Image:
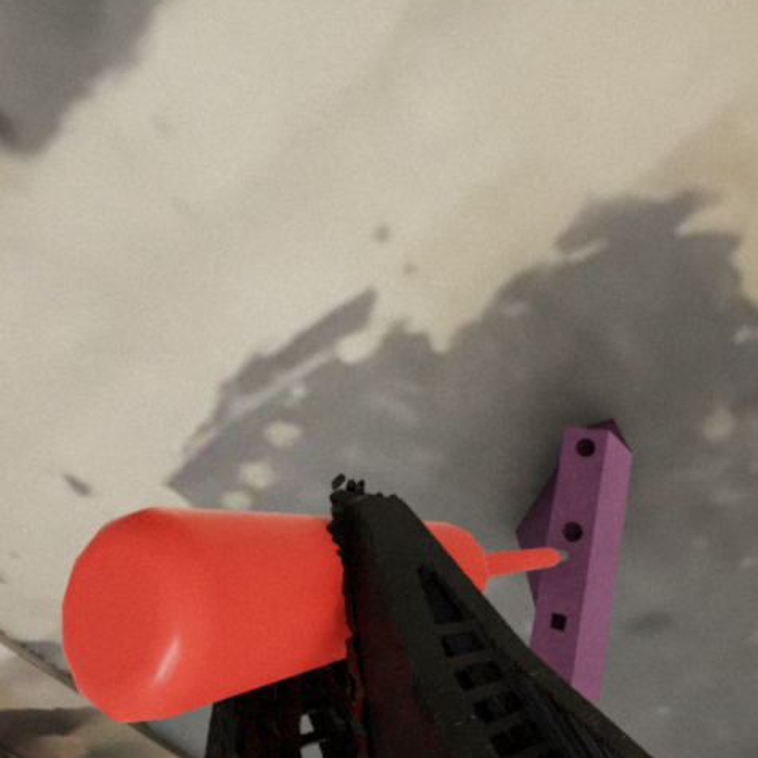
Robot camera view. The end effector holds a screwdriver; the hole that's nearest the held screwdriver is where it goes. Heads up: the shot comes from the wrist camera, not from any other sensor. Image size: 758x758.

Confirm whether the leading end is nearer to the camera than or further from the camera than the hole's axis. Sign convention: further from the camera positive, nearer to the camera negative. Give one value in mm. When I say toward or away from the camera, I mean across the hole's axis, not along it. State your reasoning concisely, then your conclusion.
Leading end at [563, 555], hole at [572, 531]
Gap along the axis ≈ 16.7 mm
Pushed straight in, it lands at [579, 561]
Its miss has a component of 17.9 px nearer to the camera
Scale that way ≈ 2.83 px/mm
Offset = 17.9 / 2.83 = 6.3 mm
Answer: -6.3
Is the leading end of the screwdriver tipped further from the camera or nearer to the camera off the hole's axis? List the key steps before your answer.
Leading end at [563, 555]
50 mm back along its center line: [508, 562]
If it were straight, that would be at [504, 530]
The difference has a component of 15.7 px nearer to the camera
At about 3.48 px/mm, that's 15.7 / 3.48 = 4.5 mm
Its rear end leans asin(4.5 / 50) = 5° that way, so its leading end points further from the camera
Answer: Further
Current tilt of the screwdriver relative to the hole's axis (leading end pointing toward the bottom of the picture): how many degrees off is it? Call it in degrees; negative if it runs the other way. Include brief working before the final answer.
Leading end at [563, 555]
50 mm back along its center line: [508, 562]
If it were straight, that would be at [504, 530]
The difference has a component of 27.1 px toward the bottom of the picture
At about 3.74 px/mm, that's 27.1 / 3.74 = 7.2 mm
Its rear end leans asin(7.2 / 50) = 8° that way, so its leading end points toward the top of the picture
Answer: -8
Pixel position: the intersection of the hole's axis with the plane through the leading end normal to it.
[556, 523]
